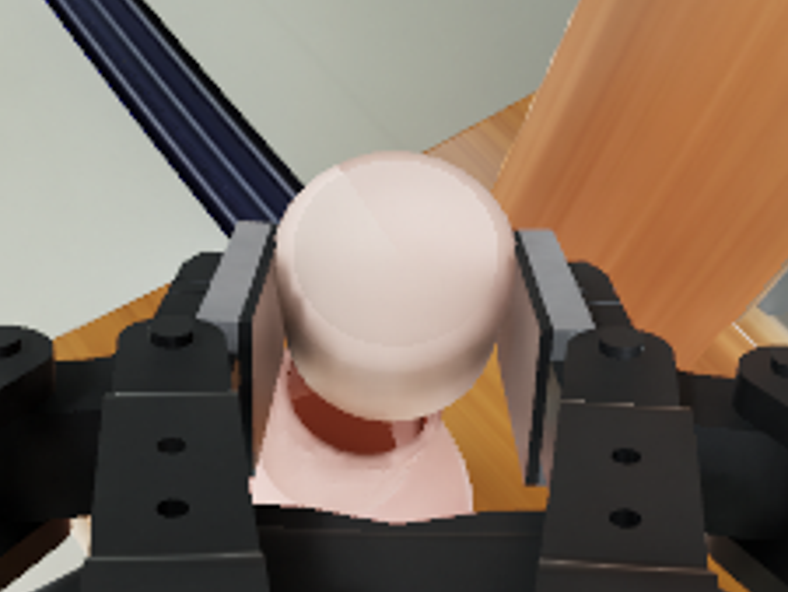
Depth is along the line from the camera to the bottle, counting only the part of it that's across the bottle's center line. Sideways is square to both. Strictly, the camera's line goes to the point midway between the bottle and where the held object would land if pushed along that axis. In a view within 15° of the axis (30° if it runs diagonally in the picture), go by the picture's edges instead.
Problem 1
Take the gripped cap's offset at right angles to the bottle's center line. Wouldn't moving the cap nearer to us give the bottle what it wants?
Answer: Yes
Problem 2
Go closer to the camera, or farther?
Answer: Closer.
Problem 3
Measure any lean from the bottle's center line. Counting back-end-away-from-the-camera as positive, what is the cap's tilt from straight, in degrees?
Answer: -15 degrees
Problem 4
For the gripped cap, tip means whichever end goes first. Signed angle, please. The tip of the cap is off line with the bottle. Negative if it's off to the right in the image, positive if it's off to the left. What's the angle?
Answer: -7°
